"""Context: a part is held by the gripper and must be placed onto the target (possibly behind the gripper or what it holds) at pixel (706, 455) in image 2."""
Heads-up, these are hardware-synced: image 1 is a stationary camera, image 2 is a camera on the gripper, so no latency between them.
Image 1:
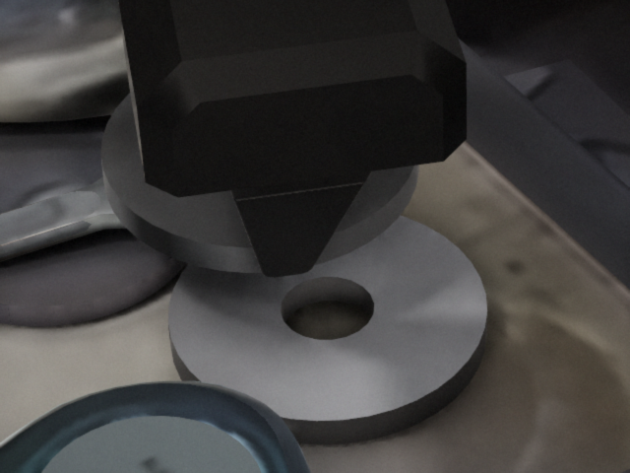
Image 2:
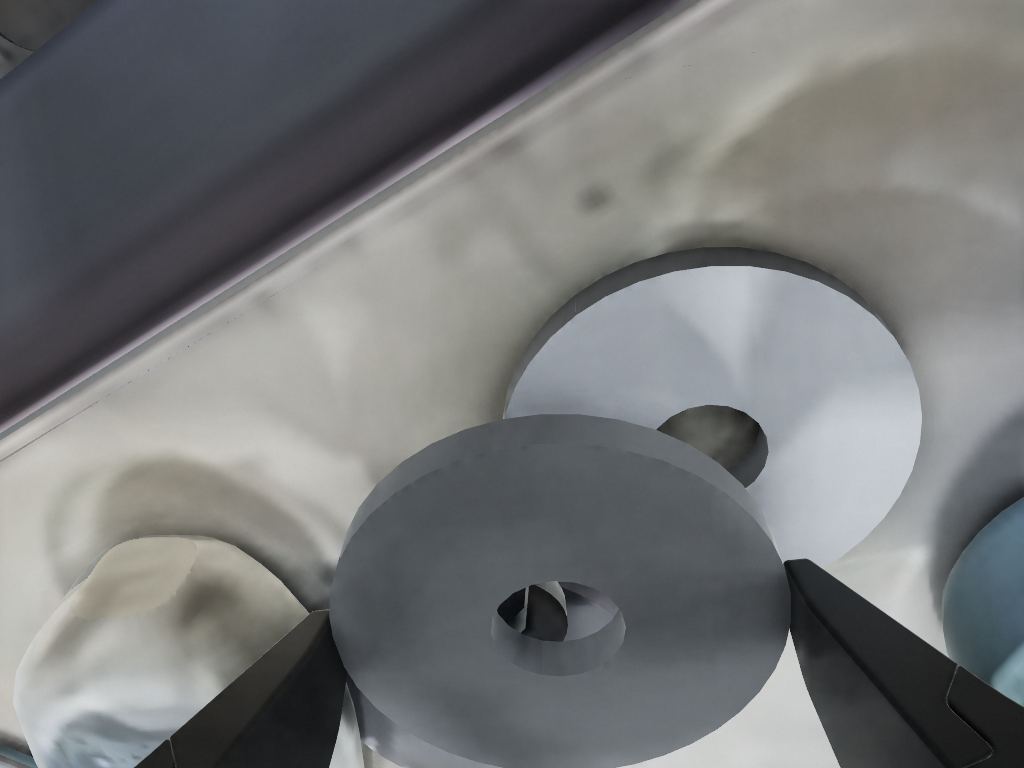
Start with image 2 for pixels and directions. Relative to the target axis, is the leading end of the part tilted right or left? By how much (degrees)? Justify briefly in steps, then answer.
Leading end at [557, 596]
10 mm back along its center line: [558, 642]
If it were straight, that would be at [557, 642]
The difference has a component of 0.8 px right
At about 6.24 px/mm, that's 0.8 / 6.24 = 0.1 mm
Its tail end leans asin(0.1 / 10) = 1° that way, so its leading end points left
=> 1 degree left
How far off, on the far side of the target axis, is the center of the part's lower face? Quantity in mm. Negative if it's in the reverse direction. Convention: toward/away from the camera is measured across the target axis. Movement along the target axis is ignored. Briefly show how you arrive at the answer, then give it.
Image 2: leading end at [557, 596], target at [706, 455]
Image 1: leading end at [261, 167], target at [327, 307]
Let g be the gap along the axis, d the offset away from image 2's camera, and s the offset to the right in image 2
s ≈ -28.7 mm
In image 2 it looks 17.5 mm out along the axis: 0.61 g + 0.78 d + 0.11 s = 17.5
In image 1 it looks 33.7 mm out along the axis: 0.74 g - 0.09 d - 0.67 s = 33.7
Solving: g = 20.8 mm, d = 10.2 mm
=> 10.2
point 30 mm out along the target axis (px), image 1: [322, 209]
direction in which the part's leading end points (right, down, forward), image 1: [0.03, 0.75, 0.66]
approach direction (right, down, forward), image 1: [0.04, 0.76, 0.65]
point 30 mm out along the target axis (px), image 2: [737, 574]
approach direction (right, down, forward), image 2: [0.04, -0.53, 0.85]
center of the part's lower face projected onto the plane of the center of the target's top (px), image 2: [556, 515]
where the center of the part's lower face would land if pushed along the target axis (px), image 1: [265, 234]
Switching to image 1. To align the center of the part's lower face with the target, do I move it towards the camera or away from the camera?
towards
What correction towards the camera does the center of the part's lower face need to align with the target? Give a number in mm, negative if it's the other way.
27.3
